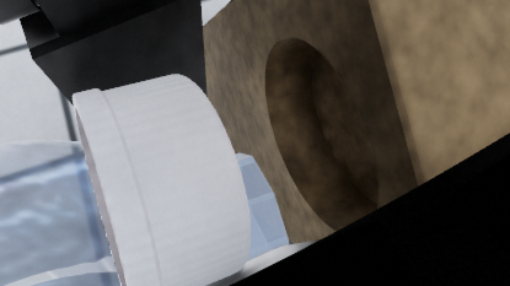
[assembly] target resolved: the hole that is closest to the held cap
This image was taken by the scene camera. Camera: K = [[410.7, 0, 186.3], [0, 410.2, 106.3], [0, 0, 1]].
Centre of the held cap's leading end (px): (204, 169)
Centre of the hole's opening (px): (309, 136)
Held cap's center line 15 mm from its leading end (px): (110, 199)
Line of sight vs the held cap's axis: 73°
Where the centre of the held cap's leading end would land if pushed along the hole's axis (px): (304, 136)
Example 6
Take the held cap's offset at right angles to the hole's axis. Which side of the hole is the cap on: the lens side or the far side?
the far side
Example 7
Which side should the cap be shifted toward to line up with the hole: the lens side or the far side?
the lens side
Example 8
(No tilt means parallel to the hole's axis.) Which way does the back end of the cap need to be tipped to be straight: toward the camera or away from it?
The back end needs to be tipped away from the camera.
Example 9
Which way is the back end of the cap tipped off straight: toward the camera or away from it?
The back end is tipped toward the camera.
